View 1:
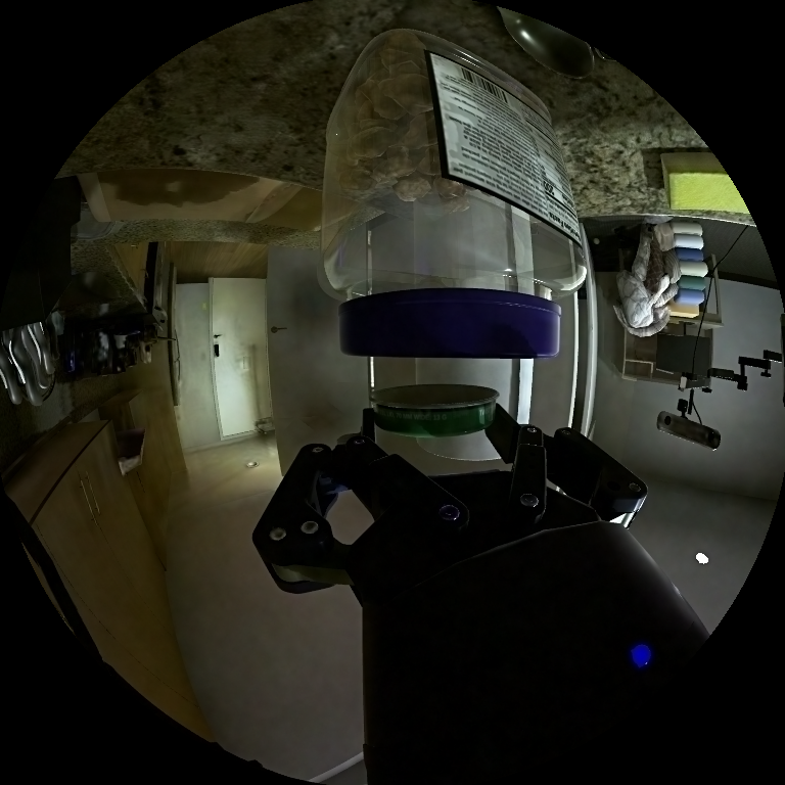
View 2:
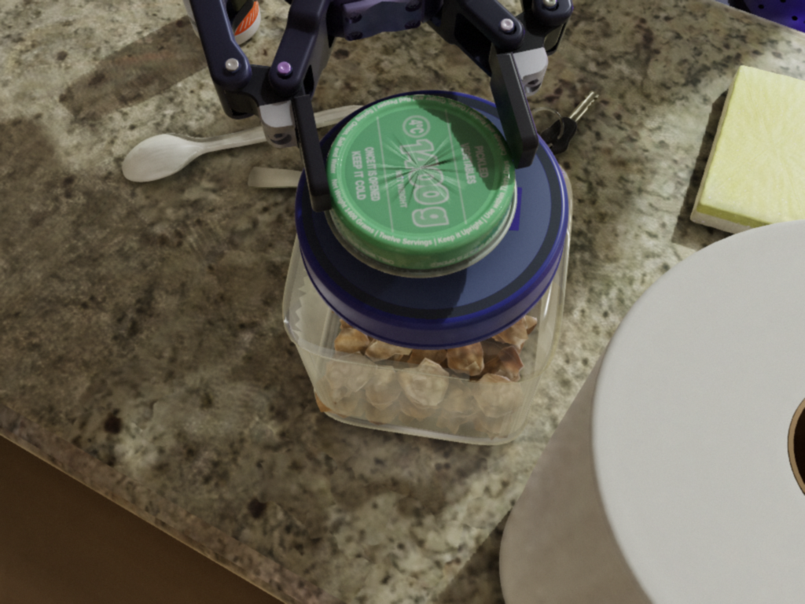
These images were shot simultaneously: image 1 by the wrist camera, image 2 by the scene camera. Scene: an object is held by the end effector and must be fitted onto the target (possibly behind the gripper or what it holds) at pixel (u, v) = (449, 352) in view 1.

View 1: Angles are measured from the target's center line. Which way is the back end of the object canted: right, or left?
It's canted right.
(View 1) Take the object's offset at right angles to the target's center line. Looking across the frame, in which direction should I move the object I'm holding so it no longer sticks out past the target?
To the right.
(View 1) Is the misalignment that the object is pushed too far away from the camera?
Yes
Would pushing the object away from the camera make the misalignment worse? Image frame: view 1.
Yes
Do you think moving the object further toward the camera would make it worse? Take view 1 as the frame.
No
